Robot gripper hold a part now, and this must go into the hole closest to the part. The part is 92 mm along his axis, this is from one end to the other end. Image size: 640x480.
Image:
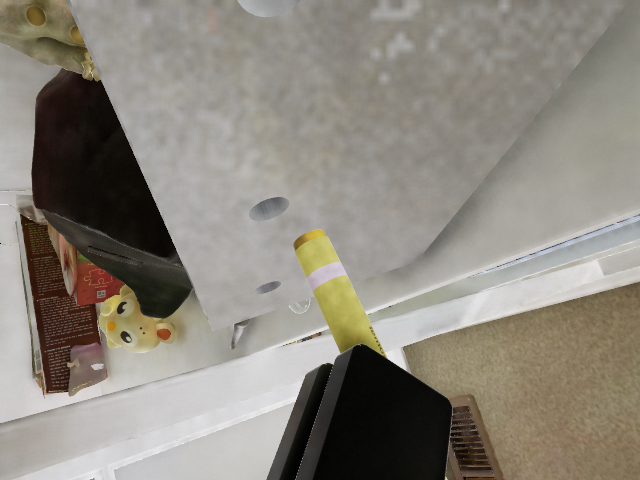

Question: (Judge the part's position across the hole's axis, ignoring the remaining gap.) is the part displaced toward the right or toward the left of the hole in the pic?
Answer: toward the right
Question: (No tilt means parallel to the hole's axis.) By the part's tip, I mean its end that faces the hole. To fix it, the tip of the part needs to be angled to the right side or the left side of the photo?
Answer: It needs to be angled to the right side.
